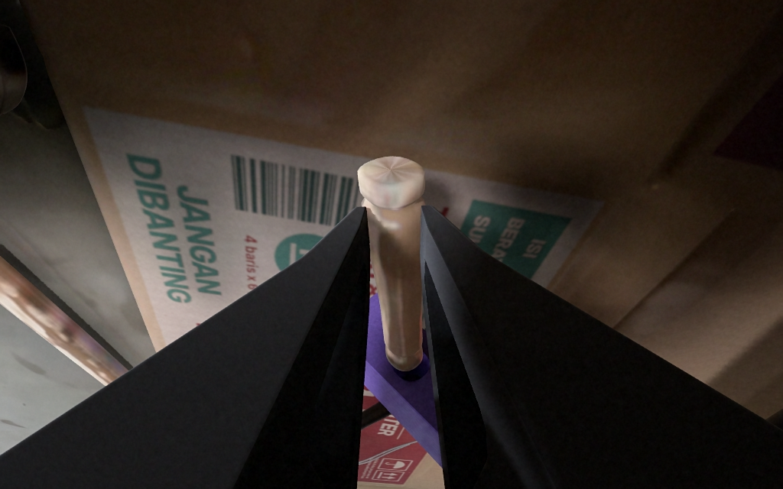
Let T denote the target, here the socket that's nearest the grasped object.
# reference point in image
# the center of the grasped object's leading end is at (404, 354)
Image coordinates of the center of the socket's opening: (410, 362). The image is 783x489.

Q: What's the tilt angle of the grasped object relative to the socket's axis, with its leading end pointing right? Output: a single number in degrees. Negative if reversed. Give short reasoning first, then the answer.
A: Leading end at (404, 354)
50 mm back along its center line: (397, 264)
If it were straight, that would be at (394, 263)
The difference has a component of 3.4 px right
At about 3.26 px/mm, that's 3.4 / 3.26 = 1.0 mm
Its back end leans asin(1.0 / 50) = 1° that way, so its leading end points left
Answer: -1

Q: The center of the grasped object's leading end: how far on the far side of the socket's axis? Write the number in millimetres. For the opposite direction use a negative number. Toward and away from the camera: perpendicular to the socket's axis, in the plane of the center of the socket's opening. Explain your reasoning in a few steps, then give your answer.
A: Leading end at (404, 354), socket at (410, 362)
Gap along the axis ≈ 1.9 mm
Pushed straight in, it lands at (404, 357)
Its miss has a component of 6.0 px farther from the camera
Scale that way ≈ 2.25 px/mm
Offset = 6.0 / 2.25 = 2.7 mm
Answer: 2.7
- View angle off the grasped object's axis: 32°
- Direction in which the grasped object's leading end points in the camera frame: [0.07, 0.76, 0.64]
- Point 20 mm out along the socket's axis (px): (407, 332)
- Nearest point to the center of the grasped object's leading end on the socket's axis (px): (409, 360)
